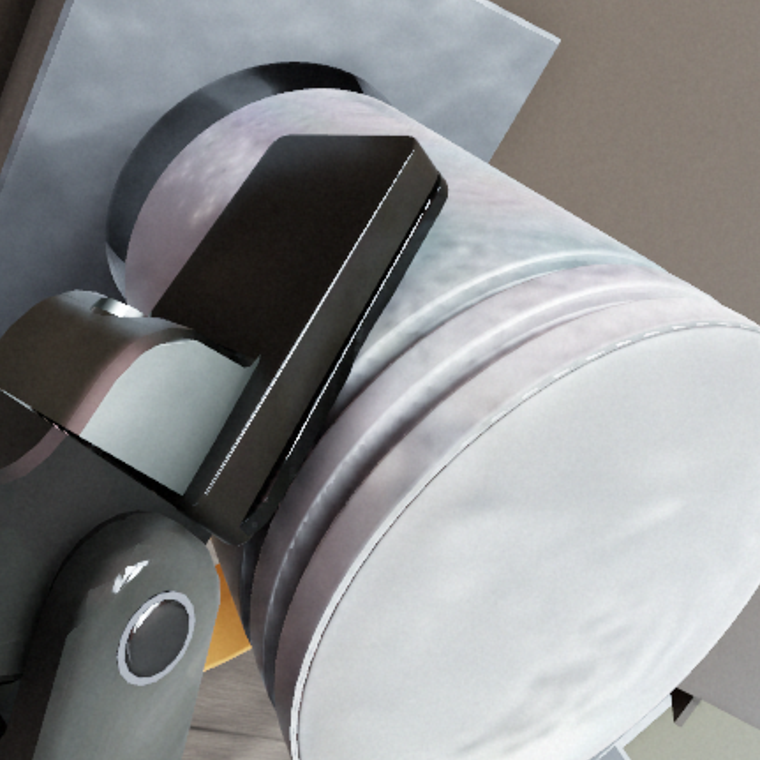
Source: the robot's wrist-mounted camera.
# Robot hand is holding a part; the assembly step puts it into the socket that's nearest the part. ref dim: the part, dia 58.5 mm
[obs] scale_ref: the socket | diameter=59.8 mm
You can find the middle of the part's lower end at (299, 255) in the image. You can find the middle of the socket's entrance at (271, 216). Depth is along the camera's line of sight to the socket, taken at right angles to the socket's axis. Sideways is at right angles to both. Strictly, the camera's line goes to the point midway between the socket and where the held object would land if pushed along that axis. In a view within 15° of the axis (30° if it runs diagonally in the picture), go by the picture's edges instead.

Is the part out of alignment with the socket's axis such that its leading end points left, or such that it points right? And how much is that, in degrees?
3° left

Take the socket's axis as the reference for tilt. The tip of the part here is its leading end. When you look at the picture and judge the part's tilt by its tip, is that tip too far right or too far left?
The tip is too far left.

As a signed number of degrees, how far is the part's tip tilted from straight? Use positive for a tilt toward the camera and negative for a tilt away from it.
-5°

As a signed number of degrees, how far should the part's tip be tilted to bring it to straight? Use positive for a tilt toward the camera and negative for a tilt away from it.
+5°
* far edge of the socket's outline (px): (335, 309)
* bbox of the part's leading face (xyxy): [125, 88, 447, 400]
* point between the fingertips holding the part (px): (494, 289)
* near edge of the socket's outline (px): (188, 95)
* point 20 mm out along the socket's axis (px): (315, 280)
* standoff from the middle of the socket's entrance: 13.4 mm
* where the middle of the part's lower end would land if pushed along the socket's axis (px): (271, 215)
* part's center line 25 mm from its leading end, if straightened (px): (367, 354)
